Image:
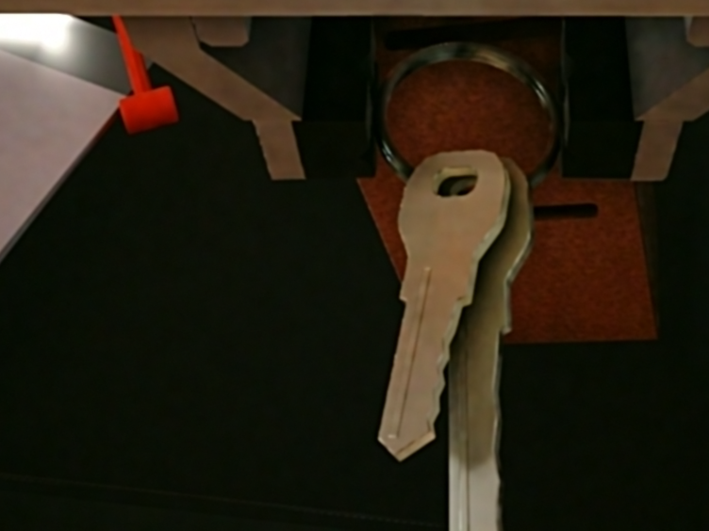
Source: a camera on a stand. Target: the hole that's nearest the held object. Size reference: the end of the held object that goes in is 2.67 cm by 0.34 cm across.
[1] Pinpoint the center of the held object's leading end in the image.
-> (472, 46)

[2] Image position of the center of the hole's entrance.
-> (470, 33)

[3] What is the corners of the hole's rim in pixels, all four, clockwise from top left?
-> (379, 32), (560, 14), (564, 35), (386, 51)

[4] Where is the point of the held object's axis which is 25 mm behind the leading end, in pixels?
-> (464, 193)

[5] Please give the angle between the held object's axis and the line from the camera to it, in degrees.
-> 52.4

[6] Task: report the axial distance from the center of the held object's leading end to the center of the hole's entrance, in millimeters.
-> 2.7

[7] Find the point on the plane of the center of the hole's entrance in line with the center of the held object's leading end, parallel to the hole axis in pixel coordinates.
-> (474, 34)

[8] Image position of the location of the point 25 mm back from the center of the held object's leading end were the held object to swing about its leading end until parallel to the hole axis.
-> (455, 173)

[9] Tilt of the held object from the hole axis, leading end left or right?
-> left

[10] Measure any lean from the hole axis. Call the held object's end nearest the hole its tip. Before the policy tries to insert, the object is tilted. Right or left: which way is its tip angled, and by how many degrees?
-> Left, 3.7 degrees

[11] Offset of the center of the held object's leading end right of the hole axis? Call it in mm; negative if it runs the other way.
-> 0.5

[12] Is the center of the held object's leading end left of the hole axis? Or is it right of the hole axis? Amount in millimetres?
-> 0.5 mm right

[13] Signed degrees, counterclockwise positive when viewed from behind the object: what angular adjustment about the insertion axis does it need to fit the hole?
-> +20.5

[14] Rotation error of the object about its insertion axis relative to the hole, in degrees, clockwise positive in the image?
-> +20.5

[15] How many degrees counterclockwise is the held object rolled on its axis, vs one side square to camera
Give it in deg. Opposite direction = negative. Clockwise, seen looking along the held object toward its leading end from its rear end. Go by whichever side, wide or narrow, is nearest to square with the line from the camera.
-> -6.0

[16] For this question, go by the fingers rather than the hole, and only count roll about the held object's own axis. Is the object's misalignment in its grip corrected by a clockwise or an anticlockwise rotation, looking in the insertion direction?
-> Anticlockwise

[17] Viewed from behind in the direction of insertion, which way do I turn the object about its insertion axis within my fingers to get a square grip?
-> Anticlockwise

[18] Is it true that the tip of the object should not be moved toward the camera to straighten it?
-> Yes

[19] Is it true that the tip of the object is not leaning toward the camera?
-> No
